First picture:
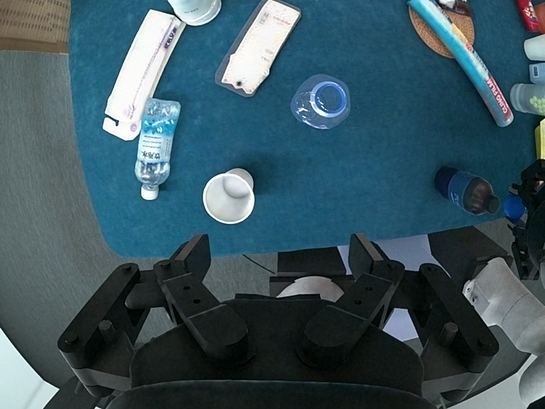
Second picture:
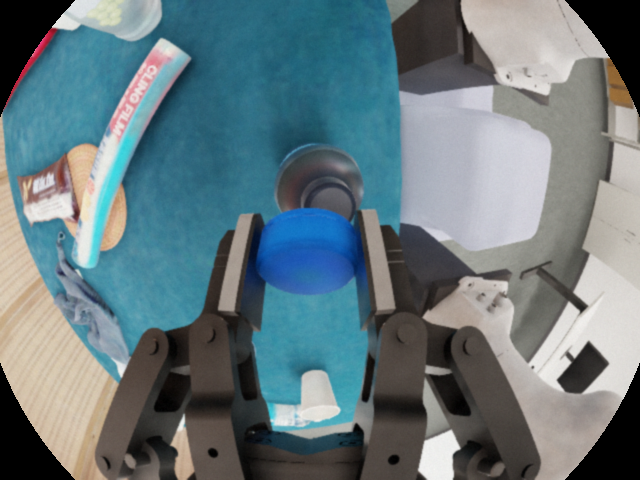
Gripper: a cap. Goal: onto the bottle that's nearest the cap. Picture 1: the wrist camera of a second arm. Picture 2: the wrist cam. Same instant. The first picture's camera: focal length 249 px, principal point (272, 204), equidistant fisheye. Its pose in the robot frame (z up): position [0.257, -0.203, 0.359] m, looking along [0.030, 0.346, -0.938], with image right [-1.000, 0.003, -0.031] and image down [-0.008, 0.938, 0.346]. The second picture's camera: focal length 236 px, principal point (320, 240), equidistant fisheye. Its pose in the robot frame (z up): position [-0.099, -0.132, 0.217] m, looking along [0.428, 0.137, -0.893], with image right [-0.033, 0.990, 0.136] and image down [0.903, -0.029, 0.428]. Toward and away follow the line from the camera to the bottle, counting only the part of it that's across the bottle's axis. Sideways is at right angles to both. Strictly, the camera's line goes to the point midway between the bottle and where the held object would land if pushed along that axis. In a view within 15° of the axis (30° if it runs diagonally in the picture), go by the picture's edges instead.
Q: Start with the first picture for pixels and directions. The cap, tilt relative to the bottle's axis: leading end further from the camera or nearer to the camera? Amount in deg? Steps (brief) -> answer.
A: If it were straight, the cap would be seen about 56° from end-on
It's seen about 31° from end-on
Its rear end leans 56 - 31 = 25° nearer to the camera, so its leading end points further from the camera
=> 25° further
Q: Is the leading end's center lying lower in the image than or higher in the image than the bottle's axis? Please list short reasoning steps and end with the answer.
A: Leading end at (513, 204), bottle at (494, 206)
Gap along the axis ≈ 35.5 mm
Pushed straight on, it lands at (497, 196)
Its miss has a component of 9.6 px toward the top of the picture
Scale that way ≈ 0.67 px/mm
Offset = 9.6 / 0.67 = 14.3 mm
=> Higher
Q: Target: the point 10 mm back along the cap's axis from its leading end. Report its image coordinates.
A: (516, 206)
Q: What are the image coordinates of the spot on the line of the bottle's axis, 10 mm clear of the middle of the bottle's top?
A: (499, 208)
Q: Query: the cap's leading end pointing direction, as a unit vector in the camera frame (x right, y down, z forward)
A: [0.45, -0.22, 0.86]
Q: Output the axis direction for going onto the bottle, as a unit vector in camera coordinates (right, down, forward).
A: [0.03, -0.35, 0.94]
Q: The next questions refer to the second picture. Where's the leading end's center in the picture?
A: (308, 240)
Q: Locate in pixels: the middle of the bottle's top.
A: (331, 209)
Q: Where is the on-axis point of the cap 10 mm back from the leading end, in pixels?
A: (308, 263)
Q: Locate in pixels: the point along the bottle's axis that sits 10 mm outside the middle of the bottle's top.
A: (334, 216)
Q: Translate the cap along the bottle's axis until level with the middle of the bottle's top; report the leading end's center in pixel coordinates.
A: (302, 209)
